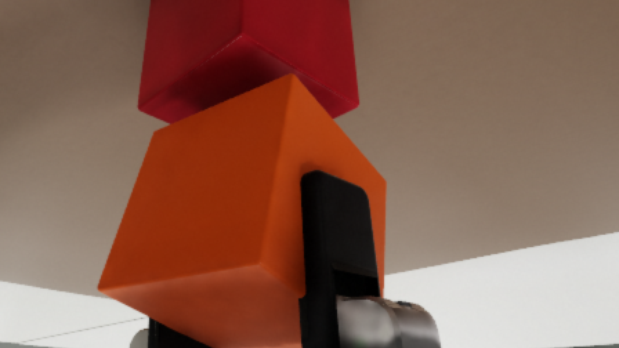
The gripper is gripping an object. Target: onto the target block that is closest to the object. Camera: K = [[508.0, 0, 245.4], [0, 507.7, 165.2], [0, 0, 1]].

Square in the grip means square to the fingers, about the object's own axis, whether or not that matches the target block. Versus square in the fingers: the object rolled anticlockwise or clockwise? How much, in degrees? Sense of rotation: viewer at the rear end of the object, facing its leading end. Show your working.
Across its leading end, its midline runs from (208, 175) to (345, 131)
Square in the fingers, that would run from (213, 179) to (340, 126)
So it's rolled about 6° clockwise
Final answer: Clockwise, 6 degrees
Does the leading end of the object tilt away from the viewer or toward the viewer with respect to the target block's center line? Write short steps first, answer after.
If it were straight, the object would be seen about 63° from end-on
It's seen about 54° from end-on
Its rear end leans 63 - 54 = 9° toward the viewer, so its leading end points away from the viewer
Final answer: Away
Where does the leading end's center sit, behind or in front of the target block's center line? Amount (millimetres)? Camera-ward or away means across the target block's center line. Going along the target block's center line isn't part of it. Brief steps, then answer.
Leading end at (270, 155), target block at (247, 109)
Gap along the axis ≈ 15.0 mm
Pushed straight on, it lands at (269, 111)
Its miss has a component of 2.0 px away from the viewer
Scale that way ≈ 1.78 px/mm
Offset = 2.0 / 1.78 = 1.1 mm
Final answer: Behind, 1.1 mm
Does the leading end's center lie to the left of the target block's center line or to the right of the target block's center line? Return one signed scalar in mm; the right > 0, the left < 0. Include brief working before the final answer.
Leading end at (270, 155), target block at (247, 109)
Gap along the axis ≈ 15.0 mm
Pushed straight on, it lands at (269, 111)
Its miss has a component of 22.2 px to the right
Scale that way ≈ 3.32 px/mm
Offset = 22.2 / 3.32 = 6.7 mm
Final answer: +6.7
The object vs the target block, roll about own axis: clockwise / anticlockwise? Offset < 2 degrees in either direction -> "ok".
Clockwise
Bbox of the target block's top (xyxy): [134, 32, 362, 160]
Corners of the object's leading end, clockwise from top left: (152, 130), (293, 70), (387, 180), (254, 213)
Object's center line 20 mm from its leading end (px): (258, 214)
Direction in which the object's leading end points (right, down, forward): [0.18, -0.80, 0.57]
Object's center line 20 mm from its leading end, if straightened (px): (271, 220)
